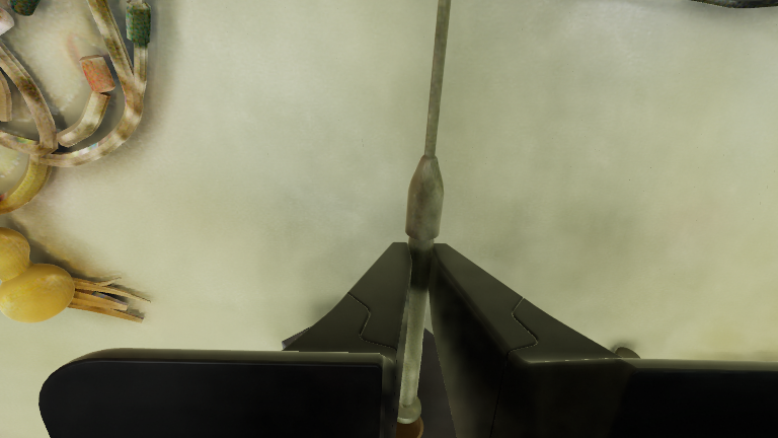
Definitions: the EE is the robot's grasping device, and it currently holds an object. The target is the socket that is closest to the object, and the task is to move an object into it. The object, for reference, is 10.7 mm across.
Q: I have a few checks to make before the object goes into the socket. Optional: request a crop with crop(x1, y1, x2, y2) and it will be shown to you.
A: crop(320, 278, 480, 438)
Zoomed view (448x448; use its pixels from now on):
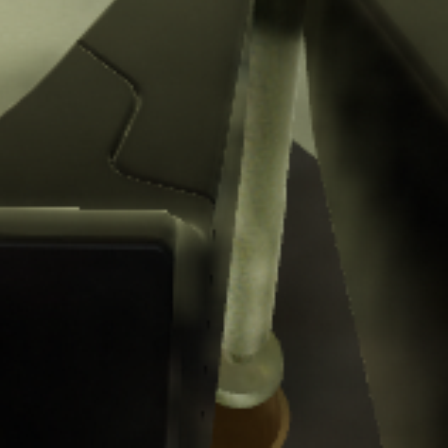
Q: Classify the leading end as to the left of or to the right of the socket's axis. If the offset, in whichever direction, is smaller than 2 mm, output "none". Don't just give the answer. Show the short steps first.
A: Leading end at [236, 374], socket at [227, 415]
Gap along the axis ≈ 1.2 mm
Pushed straight in, it lands at [236, 381]
Its miss has a component of 10.9 px right
Scale that way ≈ 8.61 px/mm
Offset = 10.9 / 8.61 = 1.3 mm
Answer: none
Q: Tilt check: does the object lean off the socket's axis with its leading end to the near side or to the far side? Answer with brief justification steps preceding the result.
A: If it were straight, the object would be seen about 37° from end-on
It's seen about 35° from end-on
Its back end leans 37 - 35 = 2° to the near side, so its leading end points to the far side
Answer: far side
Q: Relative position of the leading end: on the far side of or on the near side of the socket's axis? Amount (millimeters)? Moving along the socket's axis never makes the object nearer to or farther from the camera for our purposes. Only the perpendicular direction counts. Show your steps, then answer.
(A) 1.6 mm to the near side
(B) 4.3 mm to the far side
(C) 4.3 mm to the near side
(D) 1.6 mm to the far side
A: Leading end at [236, 374], socket at [227, 415]
Gap along the axis ≈ 1.2 mm
Pushed straight in, it lands at [236, 381]
Its miss has a component of 33.4 px to the far side
Scale that way ≈ 7.74 px/mm
Offset = 33.4 / 7.74 = 4.3 mm
Answer: B
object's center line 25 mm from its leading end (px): [250, 228]
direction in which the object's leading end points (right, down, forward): [-0.04, 0.86, 0.51]
